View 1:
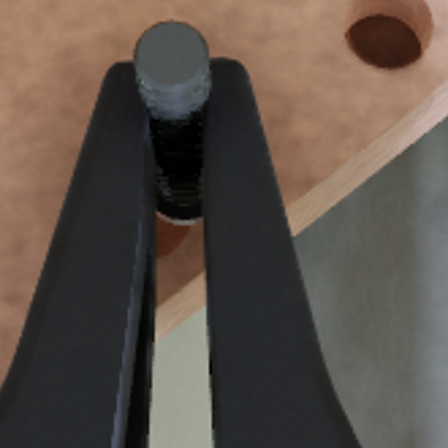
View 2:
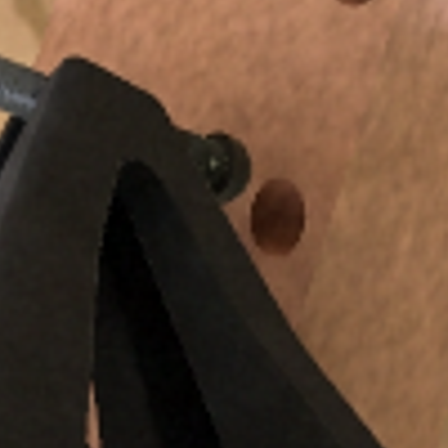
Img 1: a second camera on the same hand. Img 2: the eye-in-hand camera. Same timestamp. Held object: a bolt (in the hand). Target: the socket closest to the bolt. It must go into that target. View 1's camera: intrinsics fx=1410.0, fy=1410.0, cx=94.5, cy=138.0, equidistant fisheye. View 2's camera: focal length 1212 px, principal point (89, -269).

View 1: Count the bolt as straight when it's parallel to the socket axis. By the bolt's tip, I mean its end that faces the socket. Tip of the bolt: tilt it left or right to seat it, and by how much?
Right by 3°
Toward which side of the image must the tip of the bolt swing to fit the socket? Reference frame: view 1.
Right
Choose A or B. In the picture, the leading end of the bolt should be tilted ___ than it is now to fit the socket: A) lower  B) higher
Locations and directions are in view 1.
B
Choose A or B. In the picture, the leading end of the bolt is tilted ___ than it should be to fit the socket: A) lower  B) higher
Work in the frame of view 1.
A
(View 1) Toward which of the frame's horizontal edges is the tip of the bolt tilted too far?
Toward the bottom edge
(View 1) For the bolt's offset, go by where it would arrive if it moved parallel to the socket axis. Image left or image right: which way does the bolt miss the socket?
Image right
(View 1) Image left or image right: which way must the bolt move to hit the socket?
Image left
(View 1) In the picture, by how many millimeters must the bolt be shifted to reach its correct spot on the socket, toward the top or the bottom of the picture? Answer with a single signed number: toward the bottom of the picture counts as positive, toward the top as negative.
+1.0 mm
